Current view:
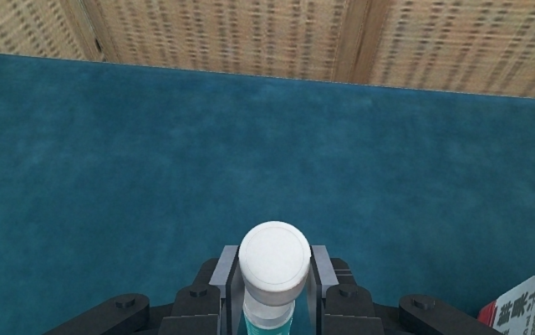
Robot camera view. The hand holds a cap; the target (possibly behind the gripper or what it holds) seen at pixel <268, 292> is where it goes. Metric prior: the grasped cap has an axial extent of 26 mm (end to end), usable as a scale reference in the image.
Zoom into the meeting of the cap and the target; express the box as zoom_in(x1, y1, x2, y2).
zoom_in(160, 190, 300, 330)
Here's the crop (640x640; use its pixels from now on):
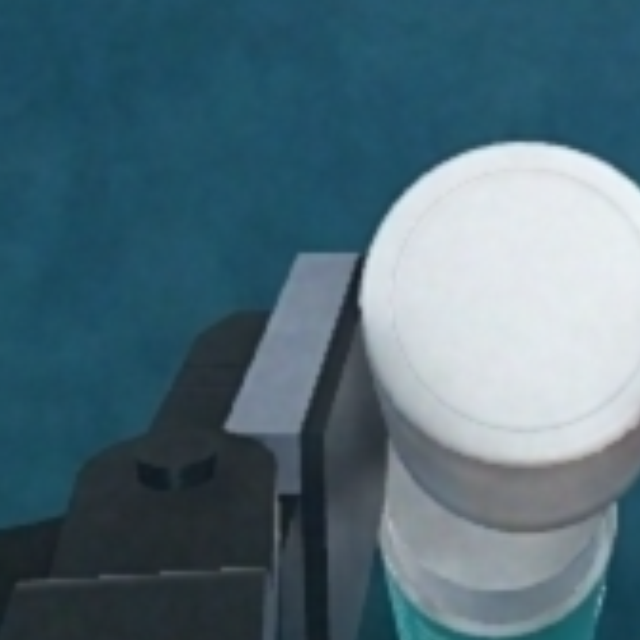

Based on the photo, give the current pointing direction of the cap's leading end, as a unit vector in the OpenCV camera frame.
[0.02, 0.49, 0.87]

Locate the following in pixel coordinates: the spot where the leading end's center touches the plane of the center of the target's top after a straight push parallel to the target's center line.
x=522, y=445

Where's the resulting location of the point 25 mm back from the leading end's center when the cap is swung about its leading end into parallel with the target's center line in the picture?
x=527, y=277

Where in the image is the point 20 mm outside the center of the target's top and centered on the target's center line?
x=495, y=403

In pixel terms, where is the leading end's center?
x=524, y=384

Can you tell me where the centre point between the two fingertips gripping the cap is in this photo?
x=526, y=399

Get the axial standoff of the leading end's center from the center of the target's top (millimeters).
18 mm

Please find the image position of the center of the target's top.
x=496, y=470

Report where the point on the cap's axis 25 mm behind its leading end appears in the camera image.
x=524, y=298

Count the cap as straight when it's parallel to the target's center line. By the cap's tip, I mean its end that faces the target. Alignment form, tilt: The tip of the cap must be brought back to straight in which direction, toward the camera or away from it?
The tip must be brought back 3.9° toward the camera.

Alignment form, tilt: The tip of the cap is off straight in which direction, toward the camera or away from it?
The tip is off straight by 3.9° away from the camera.

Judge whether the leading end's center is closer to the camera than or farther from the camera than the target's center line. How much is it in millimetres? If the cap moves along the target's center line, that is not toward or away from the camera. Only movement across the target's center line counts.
farther, 2 mm

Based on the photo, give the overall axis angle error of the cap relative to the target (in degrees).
3.9°

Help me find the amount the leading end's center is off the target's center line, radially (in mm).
3 mm
